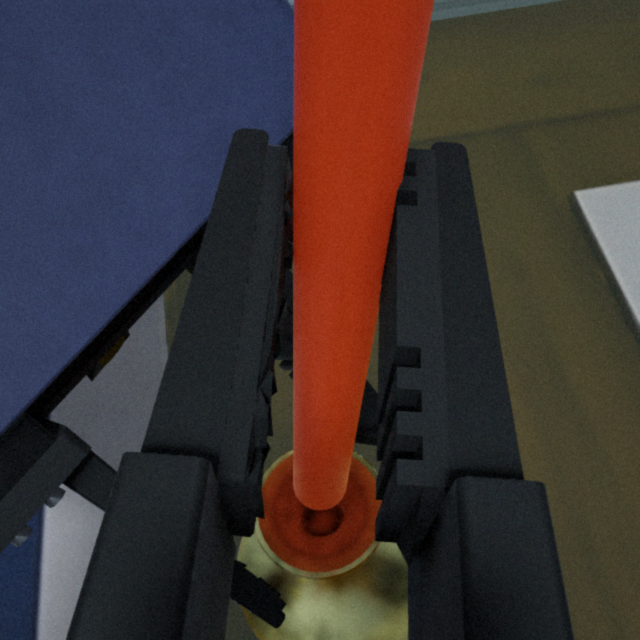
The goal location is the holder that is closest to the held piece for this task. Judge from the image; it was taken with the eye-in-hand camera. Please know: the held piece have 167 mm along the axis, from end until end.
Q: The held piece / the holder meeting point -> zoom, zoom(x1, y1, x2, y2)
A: zoom(190, 350, 480, 640)
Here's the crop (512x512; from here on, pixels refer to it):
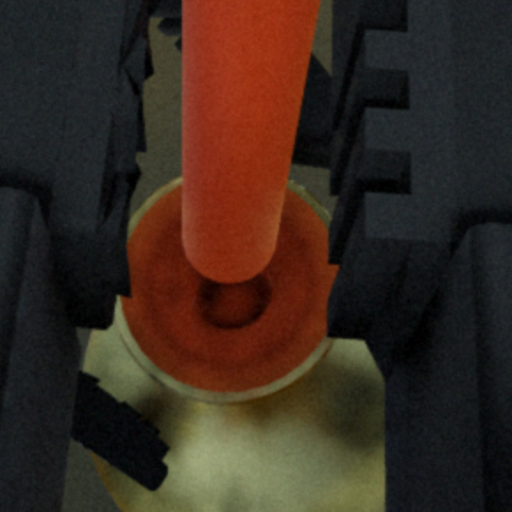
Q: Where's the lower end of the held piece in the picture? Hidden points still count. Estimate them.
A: [228, 239]
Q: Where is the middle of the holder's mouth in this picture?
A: [228, 276]
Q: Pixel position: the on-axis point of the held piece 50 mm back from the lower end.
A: [246, 45]
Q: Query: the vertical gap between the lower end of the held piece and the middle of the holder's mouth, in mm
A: 27 mm
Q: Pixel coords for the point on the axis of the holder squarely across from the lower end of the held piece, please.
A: [214, 213]
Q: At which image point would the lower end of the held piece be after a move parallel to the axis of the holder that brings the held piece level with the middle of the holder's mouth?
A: [241, 299]
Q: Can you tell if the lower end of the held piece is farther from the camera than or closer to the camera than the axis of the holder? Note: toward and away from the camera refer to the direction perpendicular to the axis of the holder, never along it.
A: closer
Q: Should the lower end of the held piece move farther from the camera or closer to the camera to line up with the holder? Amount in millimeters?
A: farther, 4 mm
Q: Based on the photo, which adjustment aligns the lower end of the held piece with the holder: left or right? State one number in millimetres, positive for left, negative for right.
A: 1
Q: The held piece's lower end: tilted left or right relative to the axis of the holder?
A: left
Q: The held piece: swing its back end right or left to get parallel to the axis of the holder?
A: left
